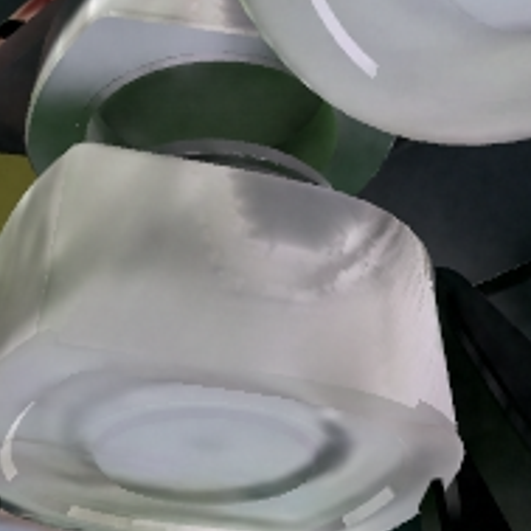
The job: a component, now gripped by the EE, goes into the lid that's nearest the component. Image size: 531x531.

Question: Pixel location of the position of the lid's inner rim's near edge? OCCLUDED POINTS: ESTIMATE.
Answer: (209, 61)

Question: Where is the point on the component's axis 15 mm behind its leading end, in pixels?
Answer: (209, 332)

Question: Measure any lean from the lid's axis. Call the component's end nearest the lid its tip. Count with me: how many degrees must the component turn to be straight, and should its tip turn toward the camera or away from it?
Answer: 4 degrees, toward the camera.

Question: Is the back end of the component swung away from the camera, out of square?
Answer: No

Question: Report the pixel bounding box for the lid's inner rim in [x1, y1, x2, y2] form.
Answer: [84, 62, 337, 215]

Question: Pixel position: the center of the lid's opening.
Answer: (212, 146)

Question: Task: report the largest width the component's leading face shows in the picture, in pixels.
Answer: 259

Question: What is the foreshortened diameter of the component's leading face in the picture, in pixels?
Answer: 154

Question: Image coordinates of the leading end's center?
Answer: (213, 223)

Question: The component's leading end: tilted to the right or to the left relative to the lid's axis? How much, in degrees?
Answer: 4° right

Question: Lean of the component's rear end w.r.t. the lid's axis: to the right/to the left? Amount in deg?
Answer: 4° left

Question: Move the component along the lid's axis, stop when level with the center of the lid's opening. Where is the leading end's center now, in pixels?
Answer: (210, 147)

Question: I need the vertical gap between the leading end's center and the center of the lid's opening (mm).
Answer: 13
